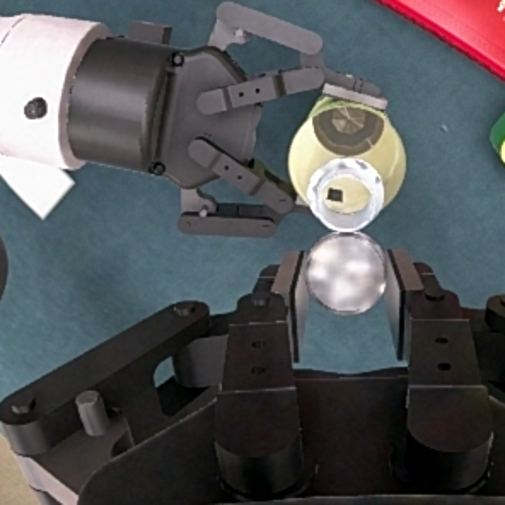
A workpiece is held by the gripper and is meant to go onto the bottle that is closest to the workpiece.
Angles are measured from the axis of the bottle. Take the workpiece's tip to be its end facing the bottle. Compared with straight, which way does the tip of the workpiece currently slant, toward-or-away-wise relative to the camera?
Away from the camera

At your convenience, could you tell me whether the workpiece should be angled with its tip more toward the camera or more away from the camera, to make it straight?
Toward

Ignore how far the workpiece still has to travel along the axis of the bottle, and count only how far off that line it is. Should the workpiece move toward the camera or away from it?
toward

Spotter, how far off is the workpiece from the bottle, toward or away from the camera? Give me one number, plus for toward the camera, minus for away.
-13 mm

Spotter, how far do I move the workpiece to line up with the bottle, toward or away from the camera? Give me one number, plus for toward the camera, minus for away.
+13 mm
